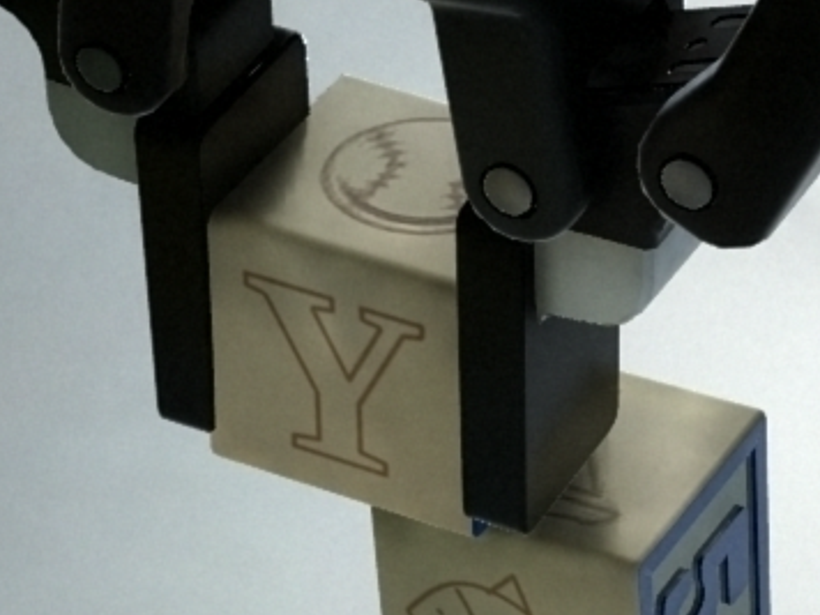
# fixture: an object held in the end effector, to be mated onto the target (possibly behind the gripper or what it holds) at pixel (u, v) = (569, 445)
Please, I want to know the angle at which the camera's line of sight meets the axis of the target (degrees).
53.5°
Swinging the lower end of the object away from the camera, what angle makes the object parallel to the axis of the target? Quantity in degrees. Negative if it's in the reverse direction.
-0.5
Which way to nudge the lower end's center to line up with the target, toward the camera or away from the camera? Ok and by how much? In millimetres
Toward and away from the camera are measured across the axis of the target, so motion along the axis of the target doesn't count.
toward, 2.3 mm
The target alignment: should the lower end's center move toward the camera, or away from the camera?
toward
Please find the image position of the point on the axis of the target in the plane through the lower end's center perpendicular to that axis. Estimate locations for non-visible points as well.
[568, 426]
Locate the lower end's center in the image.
[412, 424]
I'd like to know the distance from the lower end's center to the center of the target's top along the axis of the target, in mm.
2.5 mm
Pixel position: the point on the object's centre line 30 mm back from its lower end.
[406, 177]
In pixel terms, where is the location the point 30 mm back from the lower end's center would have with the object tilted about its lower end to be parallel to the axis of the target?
[390, 176]
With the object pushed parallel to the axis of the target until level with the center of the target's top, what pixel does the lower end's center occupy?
[413, 443]
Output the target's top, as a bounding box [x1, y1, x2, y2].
[363, 332, 770, 567]
